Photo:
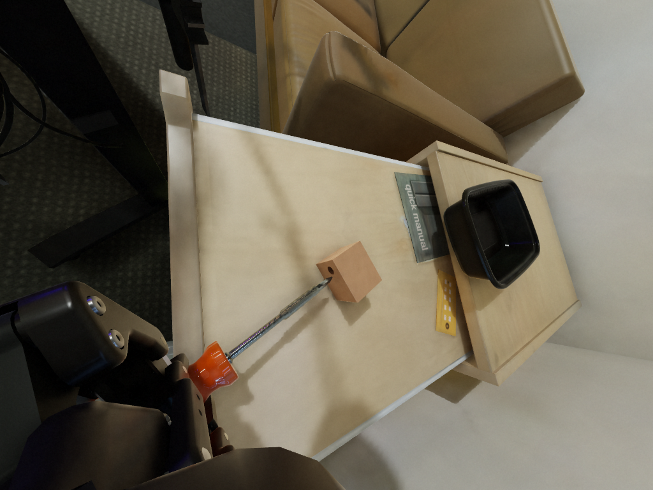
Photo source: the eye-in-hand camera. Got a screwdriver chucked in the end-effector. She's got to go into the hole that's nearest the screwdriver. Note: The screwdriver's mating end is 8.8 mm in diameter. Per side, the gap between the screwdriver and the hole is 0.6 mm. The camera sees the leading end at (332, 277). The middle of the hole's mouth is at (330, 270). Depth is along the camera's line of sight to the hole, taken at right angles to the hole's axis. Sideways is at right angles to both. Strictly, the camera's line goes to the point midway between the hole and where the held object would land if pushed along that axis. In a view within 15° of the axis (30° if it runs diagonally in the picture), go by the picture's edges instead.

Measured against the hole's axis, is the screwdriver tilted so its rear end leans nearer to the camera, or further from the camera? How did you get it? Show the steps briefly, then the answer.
If it were straight, the screwdriver would be seen about 65° from end-on
It's seen about 58° from end-on
Its rear end leans 65 - 58 = 7° nearer to the camera, so its leading end points further from the camera
Answer: Nearer
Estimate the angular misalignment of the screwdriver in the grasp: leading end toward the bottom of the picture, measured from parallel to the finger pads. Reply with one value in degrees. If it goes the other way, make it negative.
-1
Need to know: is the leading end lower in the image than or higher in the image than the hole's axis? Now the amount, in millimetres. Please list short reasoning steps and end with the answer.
Leading end at (332, 277), hole at (330, 270)
Gap along the axis ≈ 4.4 mm
Pushed straight in, it lands at (335, 274)
Its miss has a component of 6.0 px toward the bottom of the picture
Scale that way ≈ 0.98 px/mm
Offset = 6.0 / 0.98 = 6.1 mm
Answer: Lower, 6.1 mm
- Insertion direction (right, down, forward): [0.74, -0.46, 0.49]
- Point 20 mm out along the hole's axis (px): (316, 281)
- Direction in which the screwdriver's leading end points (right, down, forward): [0.69, -0.43, 0.58]
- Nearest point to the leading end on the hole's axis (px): (327, 272)
